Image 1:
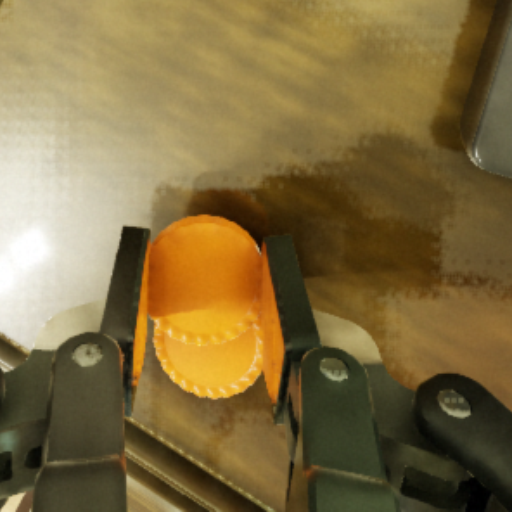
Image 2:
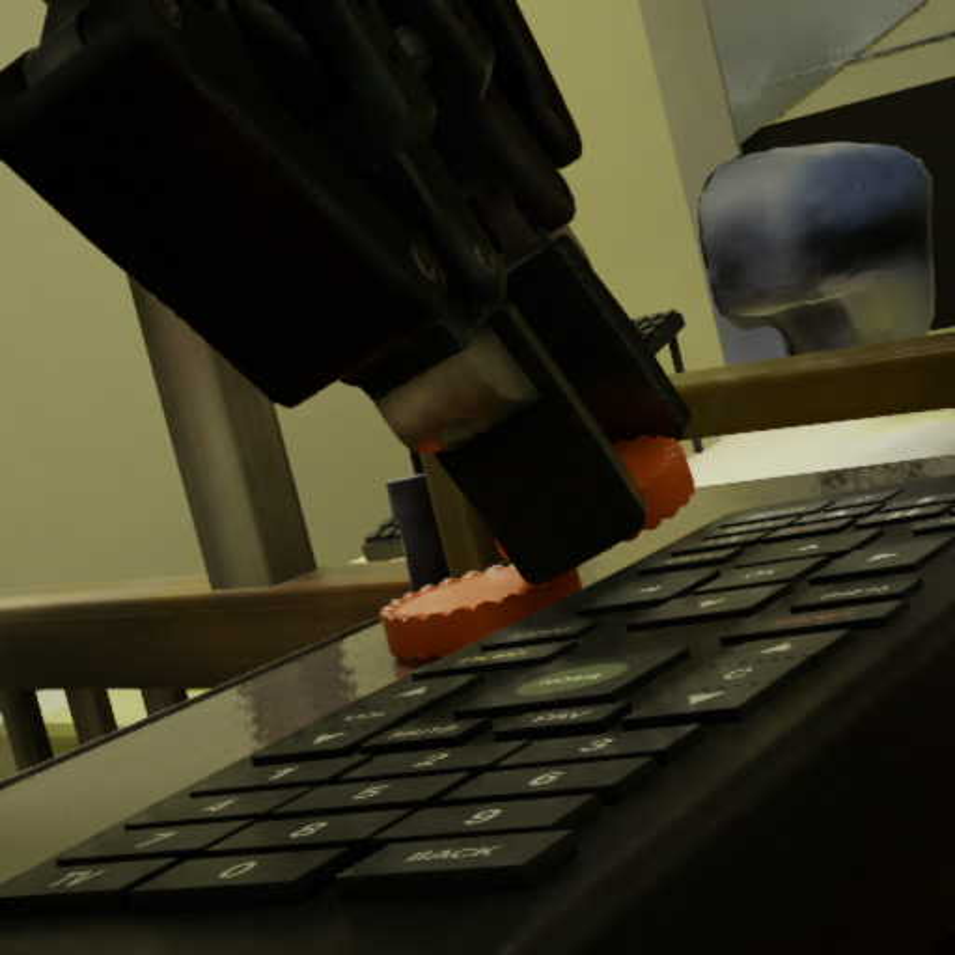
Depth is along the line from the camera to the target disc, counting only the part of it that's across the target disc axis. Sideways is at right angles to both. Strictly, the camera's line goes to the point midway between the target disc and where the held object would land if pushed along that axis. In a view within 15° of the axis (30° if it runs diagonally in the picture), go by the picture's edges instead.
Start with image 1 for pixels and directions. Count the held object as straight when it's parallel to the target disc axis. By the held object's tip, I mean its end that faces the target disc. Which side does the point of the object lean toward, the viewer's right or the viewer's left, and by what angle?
The viewer's left, 11°
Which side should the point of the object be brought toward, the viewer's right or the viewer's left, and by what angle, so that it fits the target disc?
The viewer's right, 11°
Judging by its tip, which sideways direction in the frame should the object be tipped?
Right
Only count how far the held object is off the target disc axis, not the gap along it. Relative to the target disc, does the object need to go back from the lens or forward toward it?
Back from the lens, 20 mm.
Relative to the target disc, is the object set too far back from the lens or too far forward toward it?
Too far forward toward the lens, 20 mm.
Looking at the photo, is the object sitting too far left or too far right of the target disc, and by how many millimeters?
Too far left, 8 mm
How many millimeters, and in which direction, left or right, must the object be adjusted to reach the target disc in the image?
8 mm, right
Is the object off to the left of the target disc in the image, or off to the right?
It's off to the left.
